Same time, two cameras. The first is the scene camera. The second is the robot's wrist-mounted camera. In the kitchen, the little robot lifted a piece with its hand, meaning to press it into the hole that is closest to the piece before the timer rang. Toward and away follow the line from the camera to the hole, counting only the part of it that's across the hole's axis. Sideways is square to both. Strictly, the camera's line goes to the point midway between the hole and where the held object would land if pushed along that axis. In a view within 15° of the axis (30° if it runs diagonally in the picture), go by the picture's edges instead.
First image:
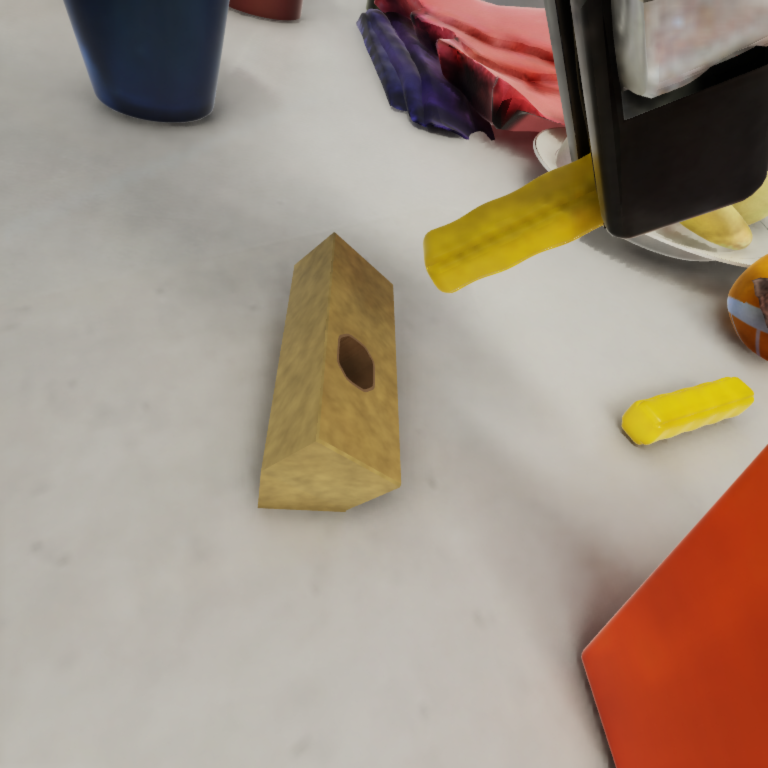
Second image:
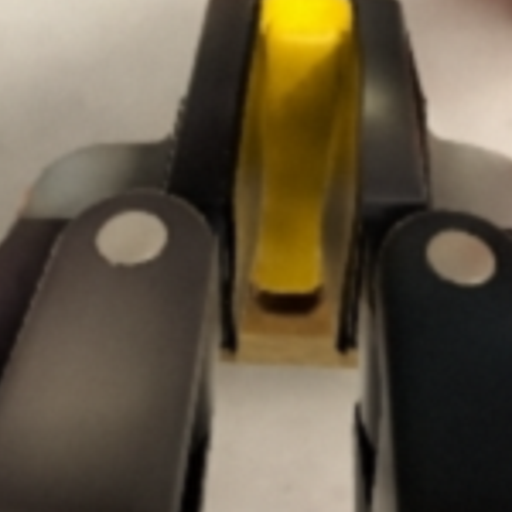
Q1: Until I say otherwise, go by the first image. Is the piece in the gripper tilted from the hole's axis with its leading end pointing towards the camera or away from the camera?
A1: towards

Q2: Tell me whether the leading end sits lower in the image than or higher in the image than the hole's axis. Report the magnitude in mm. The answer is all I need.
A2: 8.3 mm higher

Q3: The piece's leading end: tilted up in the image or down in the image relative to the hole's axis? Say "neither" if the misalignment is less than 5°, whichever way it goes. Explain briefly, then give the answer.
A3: Leading end at [430, 267]
30 mm back along its center line: [584, 195]
If it were straight, that would be at [572, 169]
The difference has a component of 27.7 px down in the image
At about 5.89 px/mm, that's 27.7 / 5.89 = 4.7 mm
Its rear end leans asin(4.7 / 30) = 9° that way, so its leading end points up in the image
Answer: up

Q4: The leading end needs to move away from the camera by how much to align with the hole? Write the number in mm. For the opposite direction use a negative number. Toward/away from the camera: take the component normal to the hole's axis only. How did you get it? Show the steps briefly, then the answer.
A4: The first image: leading end at [430, 267], hole at [356, 362]
The second image: leading end at [288, 269], hole at [288, 283]
Let g be the gap along the axis, d the offset away from the first image's camera, and s the offset downward in the first image
s ≈ -8.3 mm
In the first image it looks 22.4 mm out along the axis: 0.85 g + 0.52 d + 0.02 s = 22.4
In the second image it looks -0.3 mm across the axis (right is positive): -0.82 d + 0.57 s = -0.3
Solving: g = 29.9 mm, d = -5.4 mm
Answer: 5.4
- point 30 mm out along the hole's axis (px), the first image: [460, 297]
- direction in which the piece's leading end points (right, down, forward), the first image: [-0.86, 0.33, 0.39]
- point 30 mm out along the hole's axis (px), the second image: [293, 211]
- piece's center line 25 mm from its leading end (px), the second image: [294, 164]
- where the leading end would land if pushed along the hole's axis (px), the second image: [284, 335]
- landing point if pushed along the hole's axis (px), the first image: [326, 339]

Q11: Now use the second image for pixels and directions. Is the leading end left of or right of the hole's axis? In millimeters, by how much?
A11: 0.3 mm left
